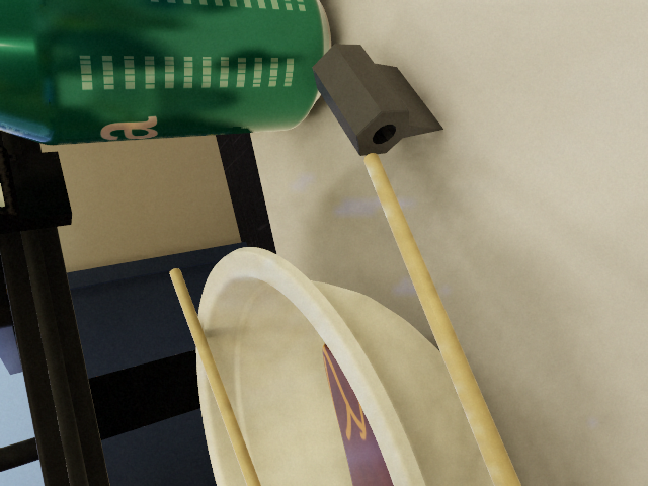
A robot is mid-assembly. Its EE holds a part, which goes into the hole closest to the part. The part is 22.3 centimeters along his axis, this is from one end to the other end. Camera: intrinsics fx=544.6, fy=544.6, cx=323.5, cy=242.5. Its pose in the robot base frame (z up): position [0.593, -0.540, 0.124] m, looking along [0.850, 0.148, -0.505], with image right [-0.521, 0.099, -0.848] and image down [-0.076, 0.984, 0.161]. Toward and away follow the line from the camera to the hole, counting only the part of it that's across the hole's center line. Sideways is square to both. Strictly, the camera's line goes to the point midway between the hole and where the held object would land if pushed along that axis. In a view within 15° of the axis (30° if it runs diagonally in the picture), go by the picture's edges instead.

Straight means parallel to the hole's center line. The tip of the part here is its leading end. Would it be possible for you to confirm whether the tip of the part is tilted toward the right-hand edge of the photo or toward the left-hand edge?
It is tilted toward the right-hand edge.
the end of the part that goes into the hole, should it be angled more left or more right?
left
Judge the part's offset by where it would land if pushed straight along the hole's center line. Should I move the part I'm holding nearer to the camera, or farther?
I should move it nearer.
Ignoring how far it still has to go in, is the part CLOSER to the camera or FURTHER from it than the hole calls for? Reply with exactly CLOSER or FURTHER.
FURTHER
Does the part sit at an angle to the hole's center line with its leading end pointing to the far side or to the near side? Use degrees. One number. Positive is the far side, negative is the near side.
16
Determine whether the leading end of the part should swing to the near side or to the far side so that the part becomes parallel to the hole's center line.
near side
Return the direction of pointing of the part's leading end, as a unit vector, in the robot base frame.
[0.72, -0.64, -0.27]
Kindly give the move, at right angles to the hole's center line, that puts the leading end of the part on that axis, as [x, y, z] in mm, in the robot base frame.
[-4.5, -4.1, -3.8]
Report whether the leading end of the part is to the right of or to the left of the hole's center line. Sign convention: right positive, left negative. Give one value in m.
-0.007
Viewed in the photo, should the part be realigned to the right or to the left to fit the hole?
Right
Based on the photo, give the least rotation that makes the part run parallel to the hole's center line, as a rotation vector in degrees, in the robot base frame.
[-12, -10, -6]
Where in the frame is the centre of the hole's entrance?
[384, 134]
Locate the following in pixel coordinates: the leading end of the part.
[370, 158]
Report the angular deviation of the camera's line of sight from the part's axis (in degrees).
43°
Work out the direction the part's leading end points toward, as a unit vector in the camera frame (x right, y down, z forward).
[-0.21, -0.73, 0.65]
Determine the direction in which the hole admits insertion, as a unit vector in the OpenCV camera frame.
[-0.42, -0.78, 0.46]
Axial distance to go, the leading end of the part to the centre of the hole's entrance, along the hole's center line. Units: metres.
0.003 m
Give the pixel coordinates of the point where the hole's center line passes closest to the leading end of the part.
[389, 142]
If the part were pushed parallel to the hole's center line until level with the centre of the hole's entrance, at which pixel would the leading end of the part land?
[365, 150]
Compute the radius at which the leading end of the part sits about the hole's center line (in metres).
0.007 m
